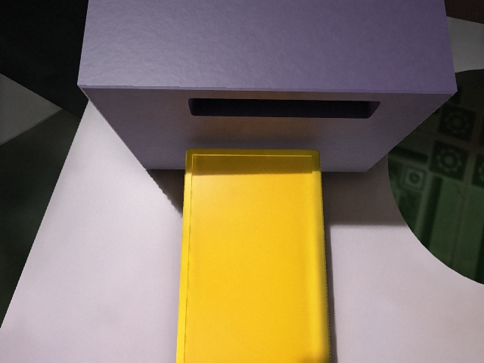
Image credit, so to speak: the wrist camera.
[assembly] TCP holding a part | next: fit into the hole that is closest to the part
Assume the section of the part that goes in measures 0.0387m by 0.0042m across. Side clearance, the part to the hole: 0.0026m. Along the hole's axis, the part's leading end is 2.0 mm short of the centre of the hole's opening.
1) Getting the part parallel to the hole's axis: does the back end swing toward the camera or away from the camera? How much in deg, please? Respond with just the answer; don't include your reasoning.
1° toward
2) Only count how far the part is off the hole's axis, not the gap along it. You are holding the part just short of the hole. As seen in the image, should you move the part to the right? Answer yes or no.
Yes
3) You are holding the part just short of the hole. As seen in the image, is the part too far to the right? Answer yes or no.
No
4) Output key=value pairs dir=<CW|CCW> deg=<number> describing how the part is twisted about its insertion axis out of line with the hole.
dir=CCW deg=3
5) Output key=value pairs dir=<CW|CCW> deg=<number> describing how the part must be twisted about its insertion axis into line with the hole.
dir=CW deg=3
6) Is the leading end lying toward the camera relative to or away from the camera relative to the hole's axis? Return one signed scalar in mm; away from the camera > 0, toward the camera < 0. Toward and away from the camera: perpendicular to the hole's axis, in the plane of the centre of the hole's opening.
22
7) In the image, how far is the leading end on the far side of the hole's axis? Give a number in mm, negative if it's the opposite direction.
22
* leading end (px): [252, 149]
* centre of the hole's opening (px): [282, 108]
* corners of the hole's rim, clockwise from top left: [186, 98], [382, 101], [369, 118], [191, 115]
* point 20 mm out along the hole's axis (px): [284, 191]
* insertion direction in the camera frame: [0.01, -0.97, 0.26]
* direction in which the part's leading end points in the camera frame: [0.01, -0.97, 0.25]
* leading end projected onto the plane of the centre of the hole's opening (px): [252, 142]
